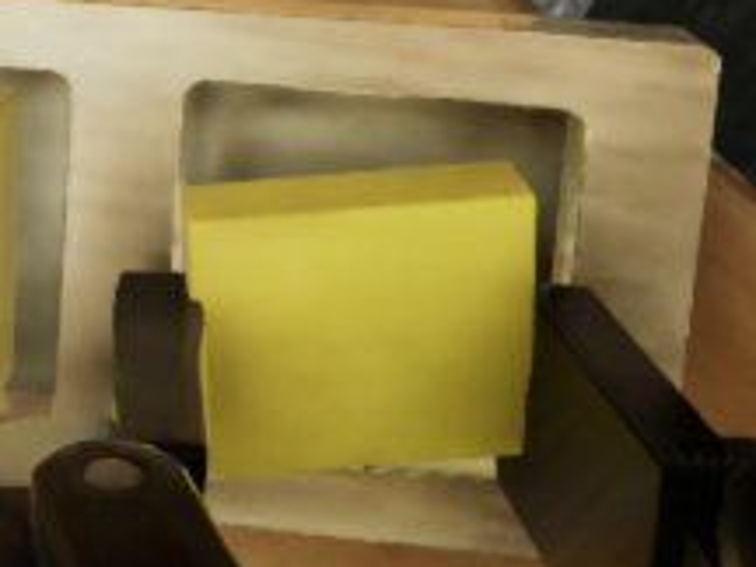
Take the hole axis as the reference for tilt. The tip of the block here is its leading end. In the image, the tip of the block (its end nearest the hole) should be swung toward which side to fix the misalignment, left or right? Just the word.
right

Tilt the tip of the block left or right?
Right

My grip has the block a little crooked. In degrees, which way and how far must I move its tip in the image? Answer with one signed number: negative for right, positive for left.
-8°

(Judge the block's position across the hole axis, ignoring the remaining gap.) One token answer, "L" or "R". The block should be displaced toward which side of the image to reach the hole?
R

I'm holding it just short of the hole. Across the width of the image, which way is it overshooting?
To the left.

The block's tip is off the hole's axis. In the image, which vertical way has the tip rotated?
Up

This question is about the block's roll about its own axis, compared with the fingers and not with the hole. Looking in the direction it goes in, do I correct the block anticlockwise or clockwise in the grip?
clockwise

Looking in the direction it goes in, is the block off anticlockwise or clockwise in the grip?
anticlockwise

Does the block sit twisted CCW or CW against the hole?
It sits twisted 8° CCW.

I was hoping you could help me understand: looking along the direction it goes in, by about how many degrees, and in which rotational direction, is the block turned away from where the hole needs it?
8° counterclockwise

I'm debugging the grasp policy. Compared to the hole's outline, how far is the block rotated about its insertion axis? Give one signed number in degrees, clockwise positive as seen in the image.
-8°
